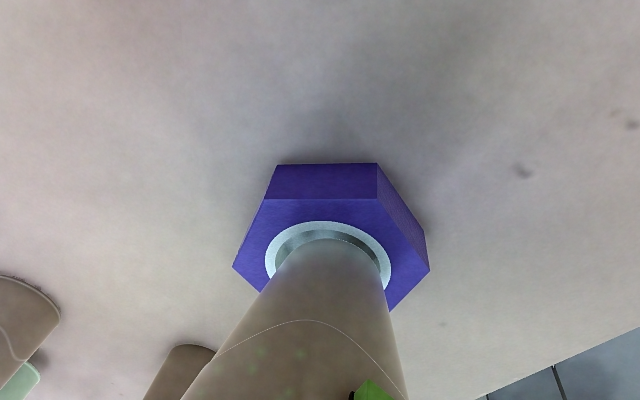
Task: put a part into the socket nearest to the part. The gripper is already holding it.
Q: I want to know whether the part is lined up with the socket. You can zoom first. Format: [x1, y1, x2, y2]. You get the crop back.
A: [170, 120, 450, 400]
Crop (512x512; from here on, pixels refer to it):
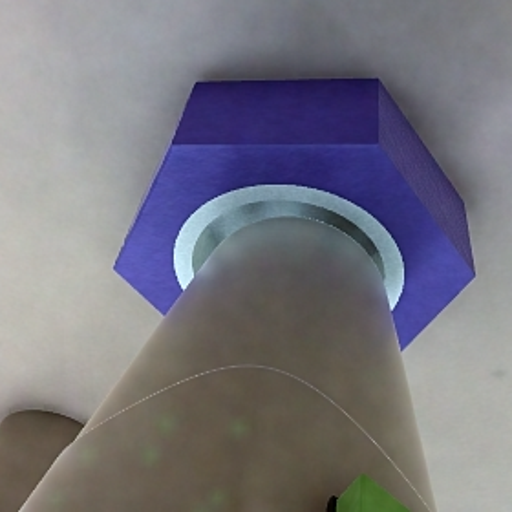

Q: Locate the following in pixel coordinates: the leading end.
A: (292, 303)

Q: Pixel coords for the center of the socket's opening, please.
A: (287, 273)

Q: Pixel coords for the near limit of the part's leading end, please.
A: (305, 215)

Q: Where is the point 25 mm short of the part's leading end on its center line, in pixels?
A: (284, 339)

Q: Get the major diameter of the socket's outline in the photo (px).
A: 194

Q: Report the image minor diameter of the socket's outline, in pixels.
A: 134

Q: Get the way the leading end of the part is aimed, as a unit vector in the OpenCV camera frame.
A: [0.12, -0.25, 0.96]

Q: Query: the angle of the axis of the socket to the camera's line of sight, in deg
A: 47

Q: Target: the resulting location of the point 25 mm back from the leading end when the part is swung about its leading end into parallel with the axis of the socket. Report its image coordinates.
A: (284, 362)

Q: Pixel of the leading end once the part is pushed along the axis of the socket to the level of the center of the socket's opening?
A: (295, 275)

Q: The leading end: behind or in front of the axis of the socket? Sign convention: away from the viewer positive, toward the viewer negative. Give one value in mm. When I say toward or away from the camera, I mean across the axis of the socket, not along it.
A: 0

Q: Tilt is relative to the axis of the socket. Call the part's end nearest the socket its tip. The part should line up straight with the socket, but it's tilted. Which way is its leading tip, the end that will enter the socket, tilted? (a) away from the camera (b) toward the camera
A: a

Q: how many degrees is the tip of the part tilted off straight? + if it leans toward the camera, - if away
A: -22°
